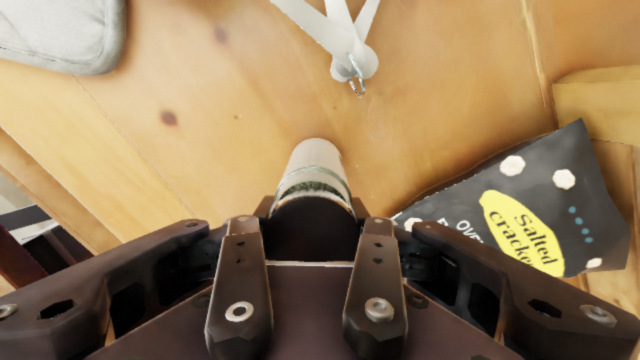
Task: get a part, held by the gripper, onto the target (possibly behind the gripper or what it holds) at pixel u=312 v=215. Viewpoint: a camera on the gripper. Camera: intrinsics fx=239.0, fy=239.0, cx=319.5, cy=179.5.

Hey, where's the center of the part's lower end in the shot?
(312, 231)
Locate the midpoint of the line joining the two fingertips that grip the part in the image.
(312, 212)
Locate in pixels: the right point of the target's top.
(351, 217)
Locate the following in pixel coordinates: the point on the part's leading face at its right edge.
(356, 234)
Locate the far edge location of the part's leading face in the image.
(309, 271)
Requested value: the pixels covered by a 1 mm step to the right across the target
2.0
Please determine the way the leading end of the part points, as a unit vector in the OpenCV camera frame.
[0.00, -0.23, 0.97]
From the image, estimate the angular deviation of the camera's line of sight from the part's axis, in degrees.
25
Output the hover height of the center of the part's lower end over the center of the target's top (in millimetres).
5.4
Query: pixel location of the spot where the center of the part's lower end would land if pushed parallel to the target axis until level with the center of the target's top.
(312, 225)
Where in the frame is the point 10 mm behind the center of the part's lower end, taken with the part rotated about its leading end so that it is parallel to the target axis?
(311, 243)
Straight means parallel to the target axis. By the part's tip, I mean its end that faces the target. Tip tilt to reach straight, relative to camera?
9° toward the camera.
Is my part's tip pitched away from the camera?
Yes.
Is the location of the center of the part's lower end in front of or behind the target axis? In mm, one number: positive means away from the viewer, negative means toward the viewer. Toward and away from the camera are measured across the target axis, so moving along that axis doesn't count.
6.3
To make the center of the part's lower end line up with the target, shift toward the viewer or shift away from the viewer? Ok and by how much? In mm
6.3 mm toward
